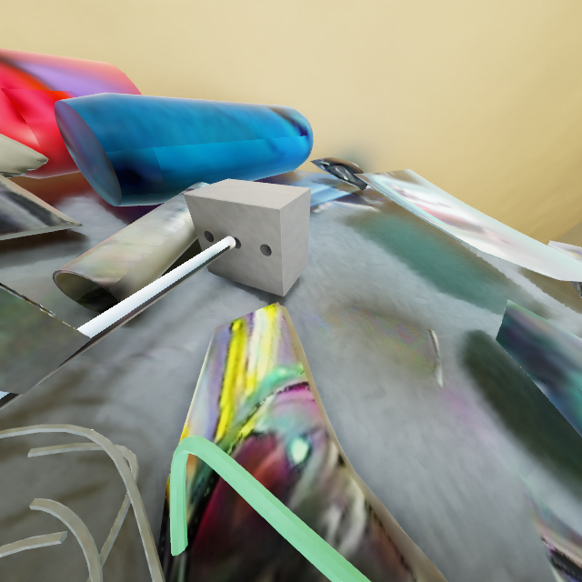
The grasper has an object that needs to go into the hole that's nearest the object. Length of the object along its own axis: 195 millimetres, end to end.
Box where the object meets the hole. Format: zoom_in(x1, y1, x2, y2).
zoom_in(160, 180, 260, 280)
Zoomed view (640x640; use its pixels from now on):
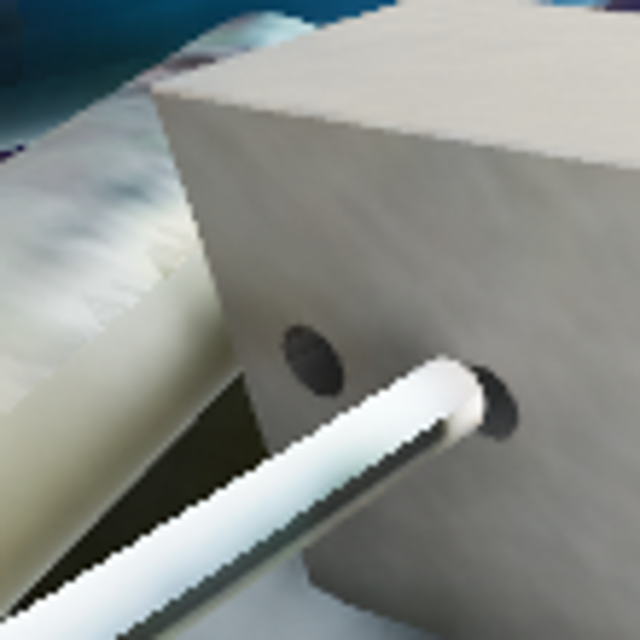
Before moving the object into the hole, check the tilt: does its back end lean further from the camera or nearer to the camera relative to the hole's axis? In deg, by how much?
2° nearer
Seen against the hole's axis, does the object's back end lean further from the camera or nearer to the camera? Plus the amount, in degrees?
2° nearer
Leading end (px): (457, 392)
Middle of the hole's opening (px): (484, 403)
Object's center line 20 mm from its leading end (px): (328, 476)
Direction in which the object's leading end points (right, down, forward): [0.40, -0.57, 0.71]
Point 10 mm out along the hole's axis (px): (423, 445)
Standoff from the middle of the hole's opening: 1.0 mm
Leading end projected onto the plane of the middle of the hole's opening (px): (463, 388)
